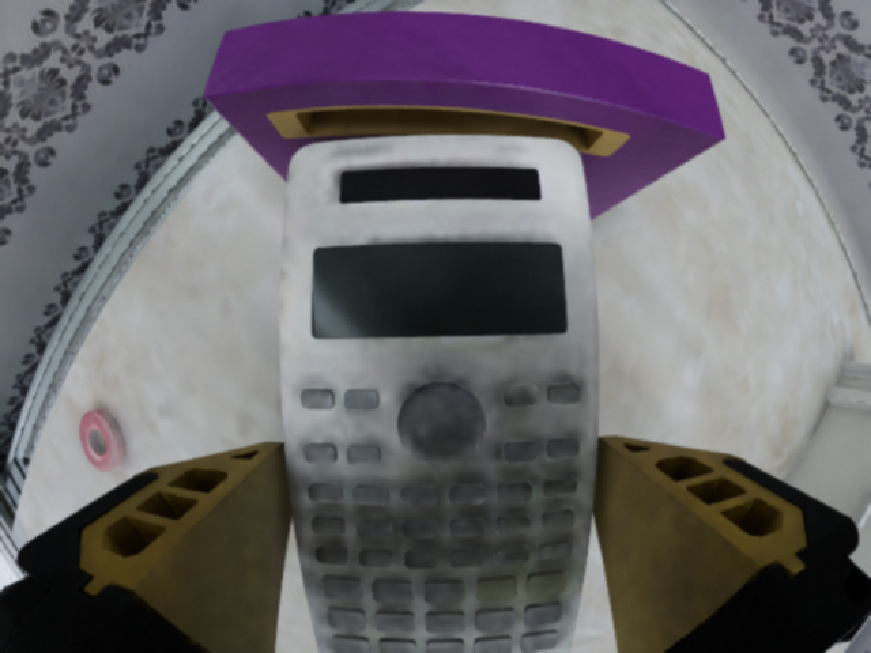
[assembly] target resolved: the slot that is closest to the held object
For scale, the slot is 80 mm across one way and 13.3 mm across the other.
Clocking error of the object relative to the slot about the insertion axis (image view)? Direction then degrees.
CCW 2 deg
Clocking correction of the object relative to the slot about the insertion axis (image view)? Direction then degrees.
CW 2 deg
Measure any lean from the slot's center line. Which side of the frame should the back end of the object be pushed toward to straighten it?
Left
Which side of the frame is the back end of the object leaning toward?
Right
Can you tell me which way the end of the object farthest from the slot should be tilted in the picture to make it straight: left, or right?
Left
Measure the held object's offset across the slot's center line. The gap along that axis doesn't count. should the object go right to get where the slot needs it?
yes
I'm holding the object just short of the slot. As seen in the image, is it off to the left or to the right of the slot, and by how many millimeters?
To the left, 4 mm
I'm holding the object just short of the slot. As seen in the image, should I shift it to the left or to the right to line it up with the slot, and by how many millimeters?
To the right, 4 mm
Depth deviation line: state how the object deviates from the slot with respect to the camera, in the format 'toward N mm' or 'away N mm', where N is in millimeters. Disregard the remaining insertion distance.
away 7 mm
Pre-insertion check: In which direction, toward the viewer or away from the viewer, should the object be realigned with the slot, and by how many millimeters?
Toward the viewer, 7 mm
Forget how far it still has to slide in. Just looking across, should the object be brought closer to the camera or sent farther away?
closer
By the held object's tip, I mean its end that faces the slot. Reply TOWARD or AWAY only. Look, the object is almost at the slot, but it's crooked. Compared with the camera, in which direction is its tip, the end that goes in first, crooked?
AWAY
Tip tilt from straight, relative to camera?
5° away from the camera.
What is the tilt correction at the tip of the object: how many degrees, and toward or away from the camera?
5° toward the camera
